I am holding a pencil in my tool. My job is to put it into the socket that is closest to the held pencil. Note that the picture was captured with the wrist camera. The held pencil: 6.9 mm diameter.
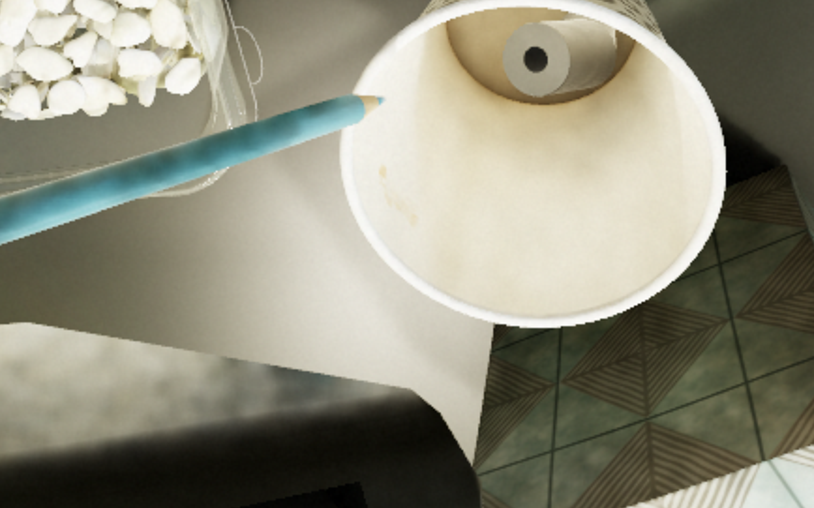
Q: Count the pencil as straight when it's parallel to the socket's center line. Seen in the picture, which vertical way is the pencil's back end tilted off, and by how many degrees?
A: Down, 5°

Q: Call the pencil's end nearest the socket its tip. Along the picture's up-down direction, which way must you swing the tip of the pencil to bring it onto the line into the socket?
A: Downward

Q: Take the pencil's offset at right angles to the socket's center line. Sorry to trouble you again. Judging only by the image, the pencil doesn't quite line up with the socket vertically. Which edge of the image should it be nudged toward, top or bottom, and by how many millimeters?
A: Top, 4.9 mm

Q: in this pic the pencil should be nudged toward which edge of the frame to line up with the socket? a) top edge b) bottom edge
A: a

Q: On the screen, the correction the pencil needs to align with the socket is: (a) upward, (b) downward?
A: (a) upward

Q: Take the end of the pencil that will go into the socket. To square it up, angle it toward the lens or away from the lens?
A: Toward the lens

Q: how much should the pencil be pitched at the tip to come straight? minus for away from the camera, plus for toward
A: +4°

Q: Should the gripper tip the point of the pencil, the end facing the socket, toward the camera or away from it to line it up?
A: Toward the camera
